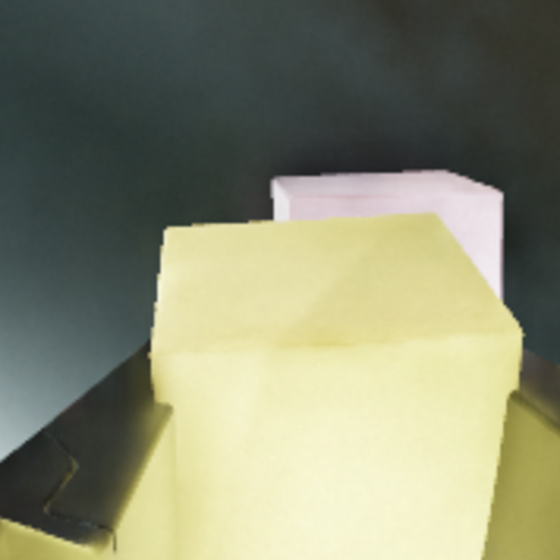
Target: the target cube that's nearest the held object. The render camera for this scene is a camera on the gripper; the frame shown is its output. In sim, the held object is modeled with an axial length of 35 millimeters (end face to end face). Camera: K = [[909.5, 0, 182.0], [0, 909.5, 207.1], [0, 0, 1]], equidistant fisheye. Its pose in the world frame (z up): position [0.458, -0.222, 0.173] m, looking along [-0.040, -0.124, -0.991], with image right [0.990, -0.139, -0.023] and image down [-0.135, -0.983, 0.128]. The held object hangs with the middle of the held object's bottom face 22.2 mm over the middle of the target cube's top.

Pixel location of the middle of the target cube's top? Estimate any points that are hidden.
(399, 302)
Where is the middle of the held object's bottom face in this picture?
(305, 340)
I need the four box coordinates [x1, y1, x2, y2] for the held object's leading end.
[164, 209, 437, 455]
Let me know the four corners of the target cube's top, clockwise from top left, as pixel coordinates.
(287, 196), (504, 187), (499, 399), (292, 414)
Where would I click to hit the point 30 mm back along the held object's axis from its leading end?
(333, 468)
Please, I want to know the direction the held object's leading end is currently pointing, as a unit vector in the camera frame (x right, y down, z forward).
[0.03, -0.31, 0.95]
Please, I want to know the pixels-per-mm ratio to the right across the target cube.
6.1
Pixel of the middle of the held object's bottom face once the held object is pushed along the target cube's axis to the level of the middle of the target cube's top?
(290, 301)
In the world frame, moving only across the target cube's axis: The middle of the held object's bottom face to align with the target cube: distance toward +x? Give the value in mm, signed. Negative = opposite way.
17.4
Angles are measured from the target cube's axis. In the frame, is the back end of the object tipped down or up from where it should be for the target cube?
down
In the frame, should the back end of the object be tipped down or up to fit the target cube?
up
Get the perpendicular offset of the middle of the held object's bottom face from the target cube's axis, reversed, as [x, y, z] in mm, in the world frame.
[17.4, -2.7, 0.0]
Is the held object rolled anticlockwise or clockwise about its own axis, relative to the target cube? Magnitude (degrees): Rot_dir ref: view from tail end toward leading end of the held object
Anticlockwise, 1°
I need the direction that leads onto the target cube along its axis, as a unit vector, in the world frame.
[0.00, 0.00, -1.00]
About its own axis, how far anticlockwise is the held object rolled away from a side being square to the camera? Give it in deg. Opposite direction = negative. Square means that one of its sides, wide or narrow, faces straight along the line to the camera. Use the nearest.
-10
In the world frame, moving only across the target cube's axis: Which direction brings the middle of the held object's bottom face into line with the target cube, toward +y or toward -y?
-y
